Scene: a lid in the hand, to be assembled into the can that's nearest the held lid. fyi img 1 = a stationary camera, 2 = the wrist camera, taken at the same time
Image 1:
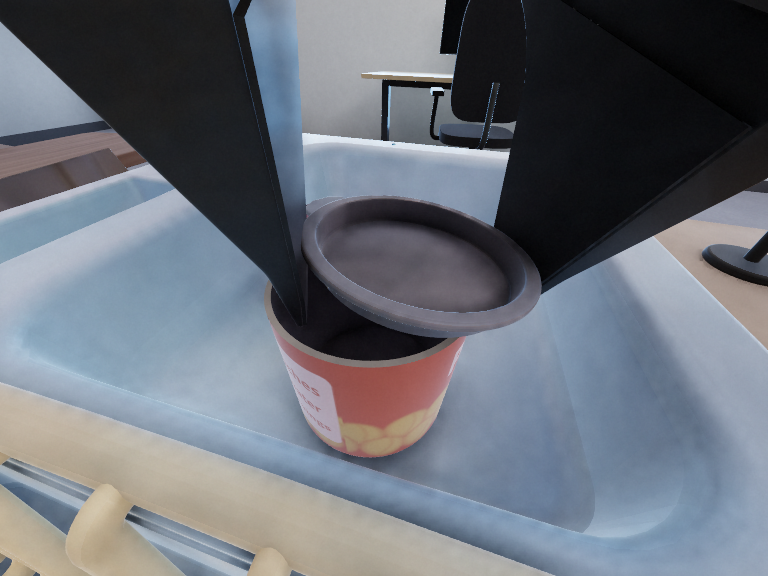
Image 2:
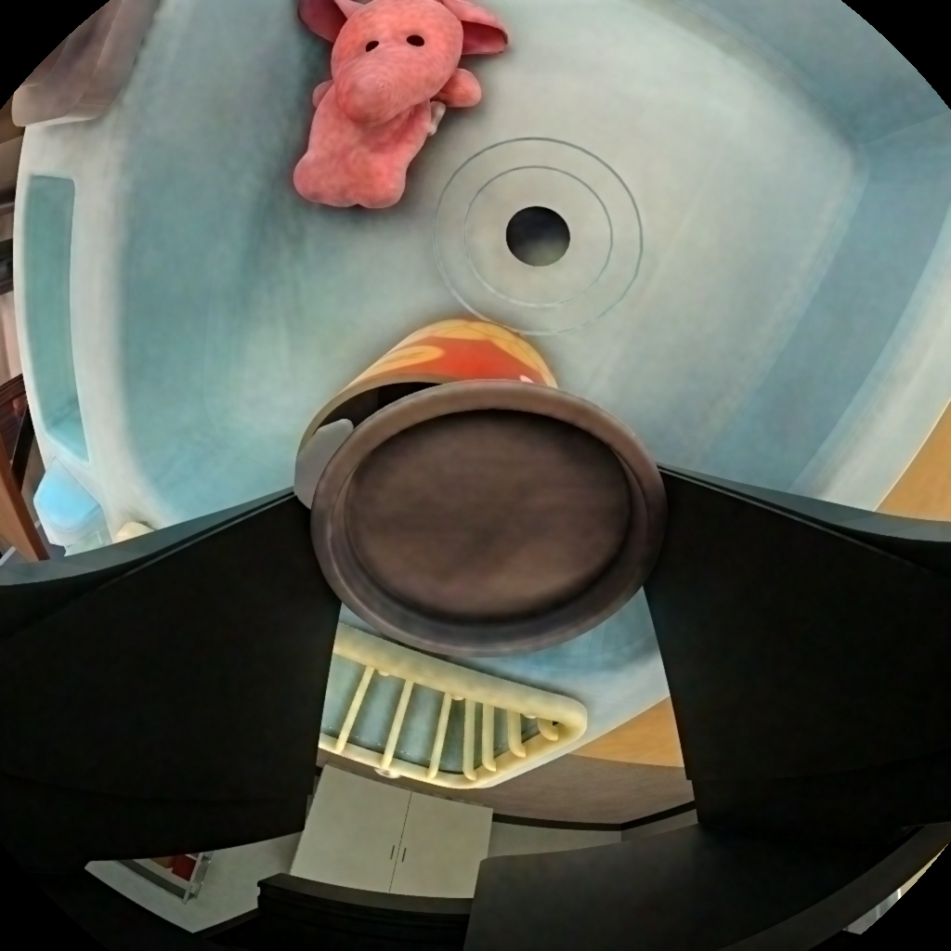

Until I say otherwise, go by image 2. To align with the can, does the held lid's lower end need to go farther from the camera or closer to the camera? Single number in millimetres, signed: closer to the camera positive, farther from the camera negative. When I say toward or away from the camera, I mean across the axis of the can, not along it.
-3.8

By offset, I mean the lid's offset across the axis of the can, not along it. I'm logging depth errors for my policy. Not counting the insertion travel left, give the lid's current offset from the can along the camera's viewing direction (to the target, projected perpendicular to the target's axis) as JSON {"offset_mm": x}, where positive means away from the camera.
{"offset_mm": -3.8}

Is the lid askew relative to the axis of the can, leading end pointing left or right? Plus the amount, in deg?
Left, 7.9°

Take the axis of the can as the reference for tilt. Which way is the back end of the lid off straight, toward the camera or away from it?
Toward the camera, by 2.6°.

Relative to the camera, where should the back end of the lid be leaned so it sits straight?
Away from the camera
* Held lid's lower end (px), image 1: (415, 264)
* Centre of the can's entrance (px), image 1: (372, 280)
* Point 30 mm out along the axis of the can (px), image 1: (372, 180)
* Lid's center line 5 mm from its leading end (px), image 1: (419, 250)
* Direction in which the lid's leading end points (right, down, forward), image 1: [-0.17, 0.77, 0.61]
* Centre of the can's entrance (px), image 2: (429, 515)
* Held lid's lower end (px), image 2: (489, 530)
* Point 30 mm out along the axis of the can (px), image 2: (389, 632)
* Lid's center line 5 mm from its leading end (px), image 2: (490, 547)
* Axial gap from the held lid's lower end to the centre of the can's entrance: 4.4 mm
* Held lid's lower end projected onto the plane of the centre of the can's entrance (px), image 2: (491, 516)
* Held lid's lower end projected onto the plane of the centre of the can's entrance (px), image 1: (413, 276)
